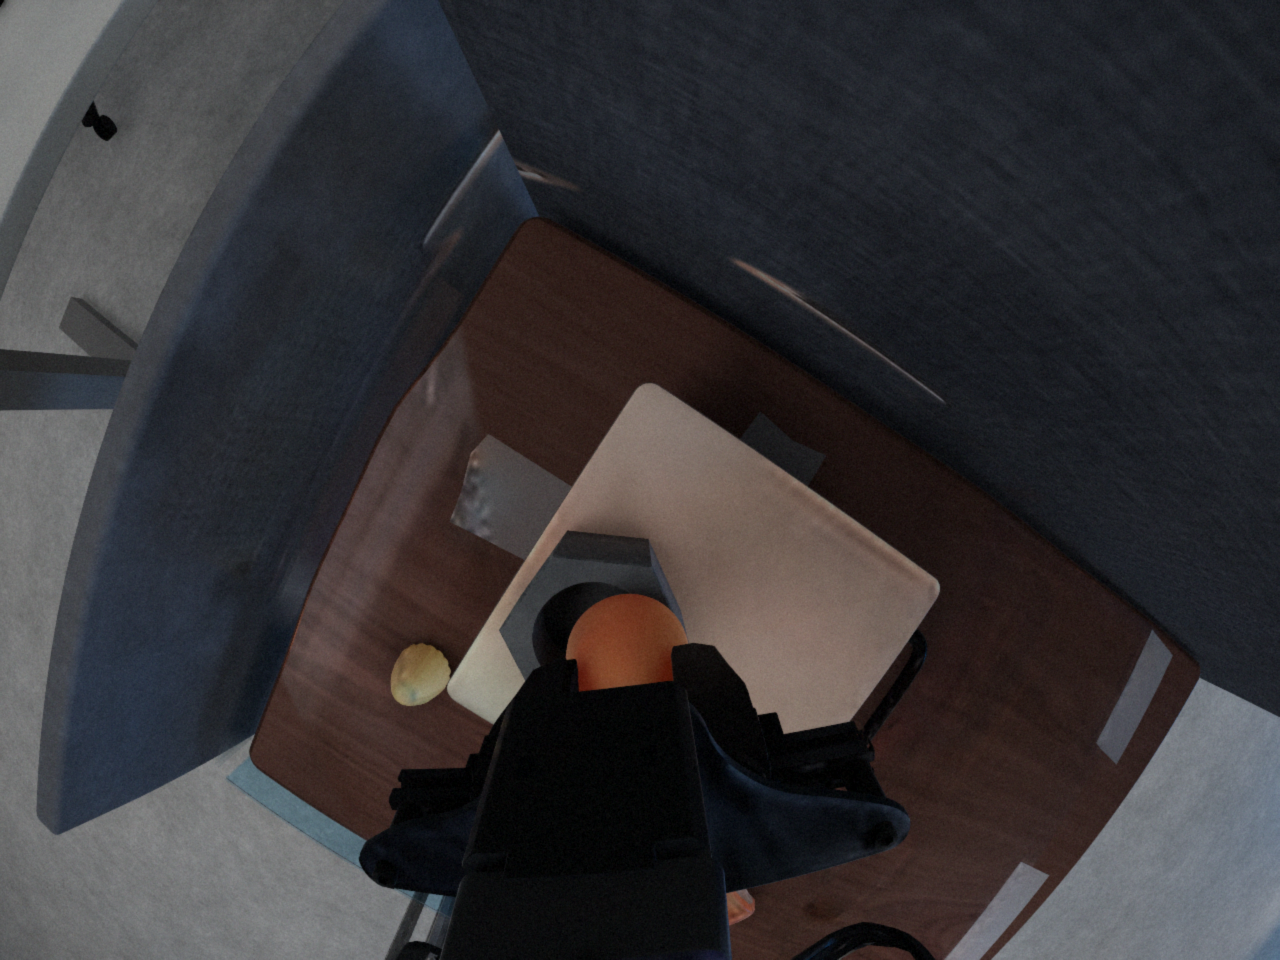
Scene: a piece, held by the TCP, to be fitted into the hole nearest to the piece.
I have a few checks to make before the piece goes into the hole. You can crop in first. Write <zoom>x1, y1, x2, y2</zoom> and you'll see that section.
<zoom>440, 450, 790, 800</zoom>
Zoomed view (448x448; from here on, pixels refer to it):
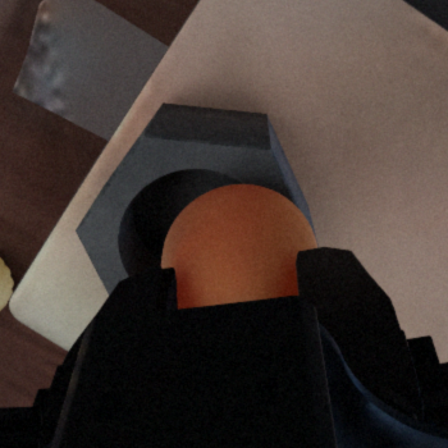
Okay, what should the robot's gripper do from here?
Move the piece 10.7 mm left and 1.3 mm to the near side. Then slide it straight in.
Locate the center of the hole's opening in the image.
[197, 245]
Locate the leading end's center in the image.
[242, 257]
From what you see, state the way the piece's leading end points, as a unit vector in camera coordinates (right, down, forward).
[-0.01, -0.09, 1.00]
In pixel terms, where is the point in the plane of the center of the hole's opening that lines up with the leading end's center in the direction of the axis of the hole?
[242, 255]
